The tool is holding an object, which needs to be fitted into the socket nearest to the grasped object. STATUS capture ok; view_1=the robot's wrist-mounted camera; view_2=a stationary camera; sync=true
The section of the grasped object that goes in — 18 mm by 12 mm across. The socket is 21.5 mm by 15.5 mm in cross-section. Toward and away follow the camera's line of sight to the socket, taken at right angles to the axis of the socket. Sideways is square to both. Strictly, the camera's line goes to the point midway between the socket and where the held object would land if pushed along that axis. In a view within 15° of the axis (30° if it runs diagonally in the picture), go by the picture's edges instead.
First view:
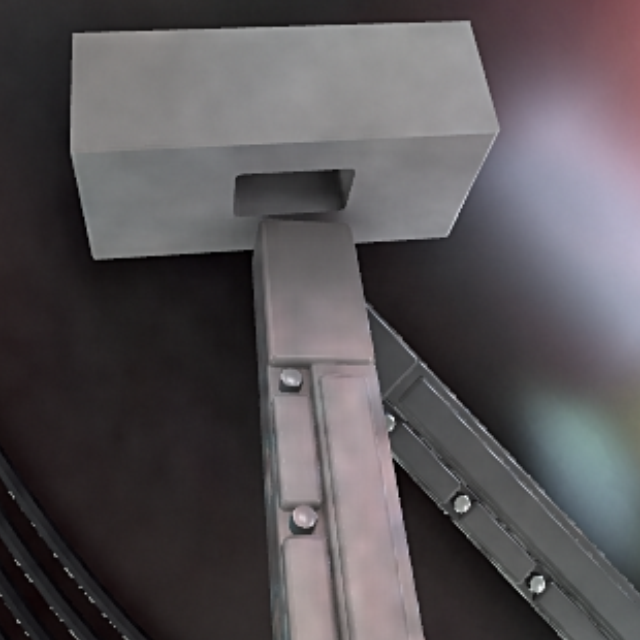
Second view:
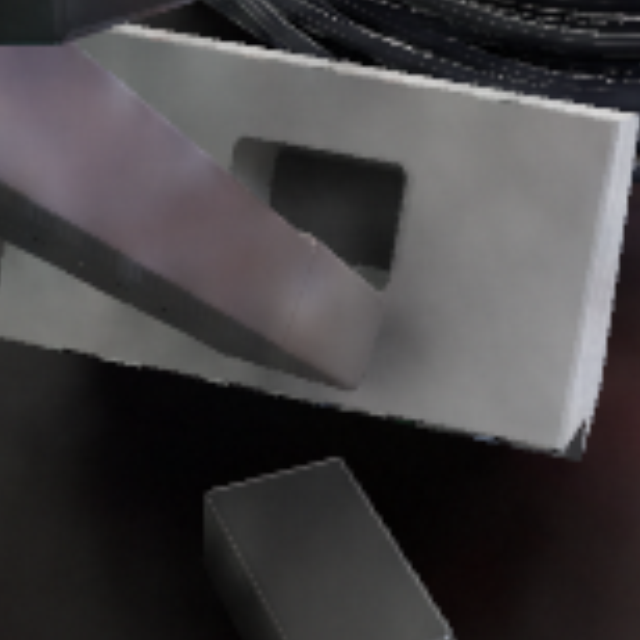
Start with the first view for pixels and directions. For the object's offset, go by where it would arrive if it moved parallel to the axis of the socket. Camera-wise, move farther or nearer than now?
Nearer

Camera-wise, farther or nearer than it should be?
Farther

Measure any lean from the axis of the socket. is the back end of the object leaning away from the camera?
no

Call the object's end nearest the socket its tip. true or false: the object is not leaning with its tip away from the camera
false

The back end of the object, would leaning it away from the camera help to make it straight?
Yes

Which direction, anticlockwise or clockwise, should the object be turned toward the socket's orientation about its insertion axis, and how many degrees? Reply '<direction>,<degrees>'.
anticlockwise,5

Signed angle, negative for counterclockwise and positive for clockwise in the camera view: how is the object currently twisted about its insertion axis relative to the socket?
5°

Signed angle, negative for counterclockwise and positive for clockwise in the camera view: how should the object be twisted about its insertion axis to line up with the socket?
-5°
